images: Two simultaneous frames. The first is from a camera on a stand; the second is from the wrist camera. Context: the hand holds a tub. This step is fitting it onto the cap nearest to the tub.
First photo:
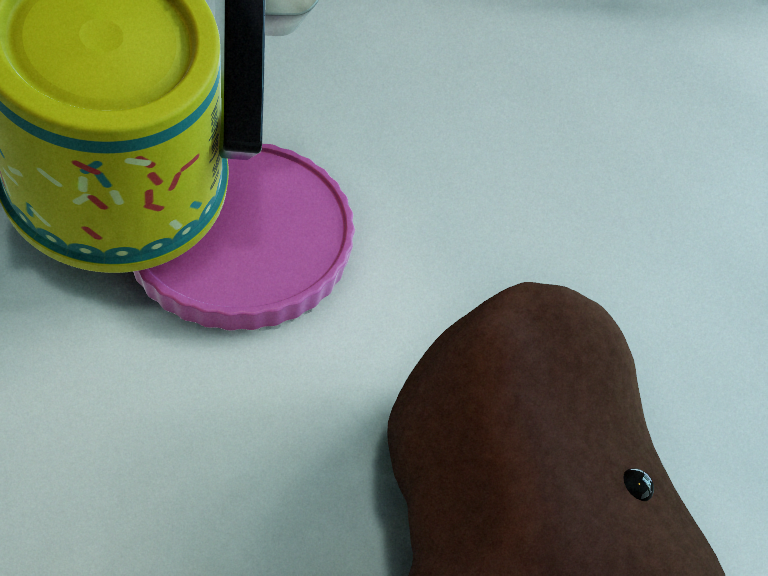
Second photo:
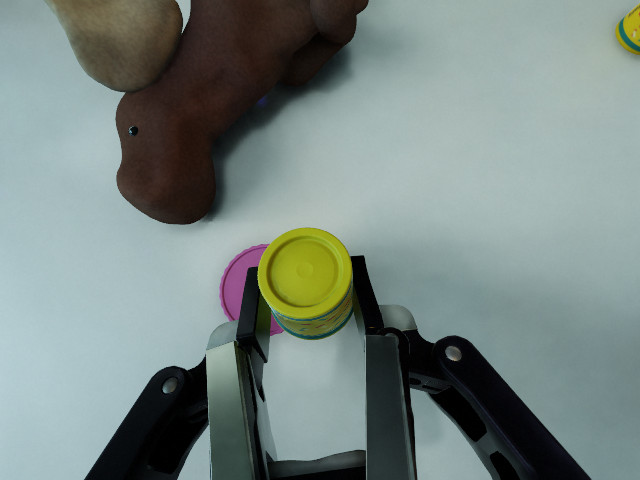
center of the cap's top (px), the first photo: x=241, y=222
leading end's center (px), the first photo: x=117, y=175
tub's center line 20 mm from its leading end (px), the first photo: x=111, y=124
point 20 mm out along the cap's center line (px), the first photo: x=241, y=161
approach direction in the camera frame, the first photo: [-0.16, 0.57, 0.81]
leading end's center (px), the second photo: x=313, y=295
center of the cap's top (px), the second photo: x=266, y=288
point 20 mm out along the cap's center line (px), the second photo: x=261, y=288
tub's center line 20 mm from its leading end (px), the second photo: x=310, y=286
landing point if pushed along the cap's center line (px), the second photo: x=312, y=294
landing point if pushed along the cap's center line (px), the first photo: x=123, y=204
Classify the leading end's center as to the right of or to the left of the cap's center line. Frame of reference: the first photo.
left
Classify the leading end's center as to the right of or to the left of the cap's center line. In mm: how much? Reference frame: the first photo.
26 mm left
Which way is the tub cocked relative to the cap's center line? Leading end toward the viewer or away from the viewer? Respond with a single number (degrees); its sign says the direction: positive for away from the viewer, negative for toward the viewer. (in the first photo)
15
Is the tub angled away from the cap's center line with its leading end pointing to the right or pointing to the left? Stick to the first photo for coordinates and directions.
left
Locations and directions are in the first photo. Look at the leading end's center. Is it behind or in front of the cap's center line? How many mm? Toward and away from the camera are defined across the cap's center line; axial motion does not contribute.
8 mm behind
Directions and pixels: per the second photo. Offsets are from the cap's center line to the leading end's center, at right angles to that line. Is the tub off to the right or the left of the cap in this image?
The right
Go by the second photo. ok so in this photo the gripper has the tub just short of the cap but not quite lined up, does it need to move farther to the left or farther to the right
farther to the left
